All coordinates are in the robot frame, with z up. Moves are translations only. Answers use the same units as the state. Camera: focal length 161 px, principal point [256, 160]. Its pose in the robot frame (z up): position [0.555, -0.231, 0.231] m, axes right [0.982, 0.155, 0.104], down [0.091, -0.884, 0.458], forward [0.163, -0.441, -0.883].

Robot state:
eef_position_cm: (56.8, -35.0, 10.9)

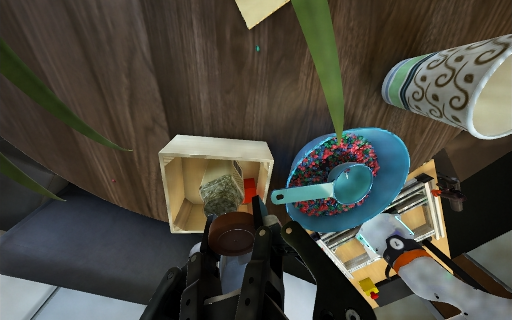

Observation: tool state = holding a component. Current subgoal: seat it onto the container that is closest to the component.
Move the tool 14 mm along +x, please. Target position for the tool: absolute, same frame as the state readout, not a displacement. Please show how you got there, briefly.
Now at (56.8, -35.0, 10.9)
Move by (1.4, 0.0, 0.0)
x: 56.8 + 1.4 = 58.2
y: -35.0 + 0.0 = -35.0
z: 10.9 + 0.0 = 10.9
Answer: (58.2, -35.0, 10.9)
